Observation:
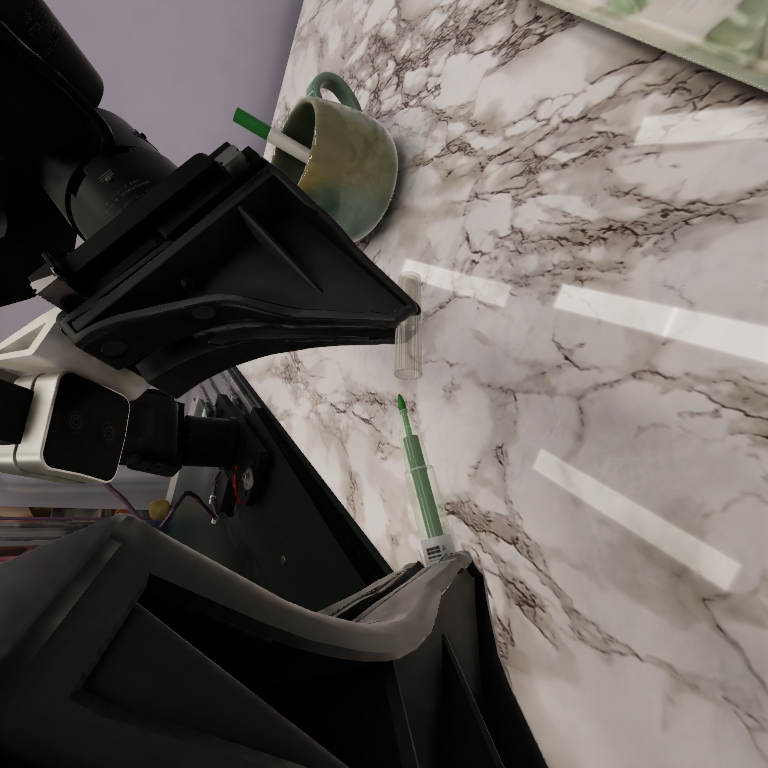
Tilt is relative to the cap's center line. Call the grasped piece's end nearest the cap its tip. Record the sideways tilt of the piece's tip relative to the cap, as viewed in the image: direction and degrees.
Left, 14°
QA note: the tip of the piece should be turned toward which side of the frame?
Right
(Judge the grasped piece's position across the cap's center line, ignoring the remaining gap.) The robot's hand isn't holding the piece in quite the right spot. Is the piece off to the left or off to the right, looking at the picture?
It's off to the left.
